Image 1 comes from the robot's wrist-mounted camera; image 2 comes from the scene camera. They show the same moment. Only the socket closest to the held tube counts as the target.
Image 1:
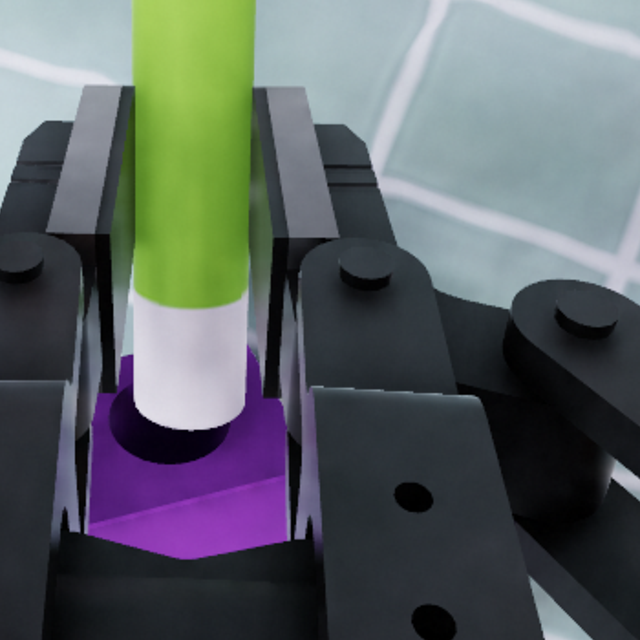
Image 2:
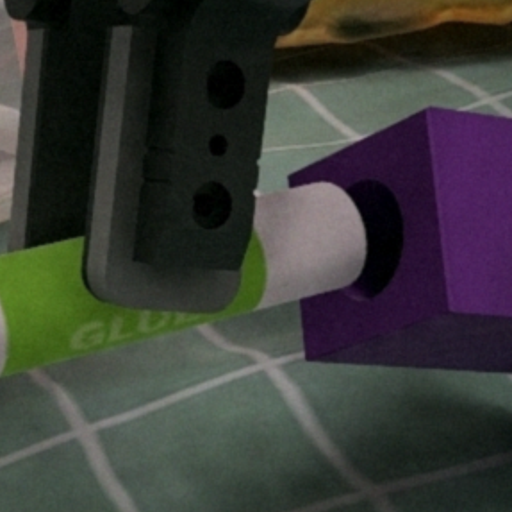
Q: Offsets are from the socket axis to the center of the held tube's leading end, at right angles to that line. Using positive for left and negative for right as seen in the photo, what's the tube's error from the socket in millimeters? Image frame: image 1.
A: -3.0 mm
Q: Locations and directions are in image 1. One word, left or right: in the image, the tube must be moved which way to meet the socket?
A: left
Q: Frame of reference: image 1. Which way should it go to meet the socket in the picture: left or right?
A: Left
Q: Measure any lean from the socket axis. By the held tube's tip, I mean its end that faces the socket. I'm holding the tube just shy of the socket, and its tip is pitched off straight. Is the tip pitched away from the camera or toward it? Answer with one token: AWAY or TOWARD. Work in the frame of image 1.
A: TOWARD
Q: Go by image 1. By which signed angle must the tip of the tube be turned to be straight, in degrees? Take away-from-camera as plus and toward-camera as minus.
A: +16°
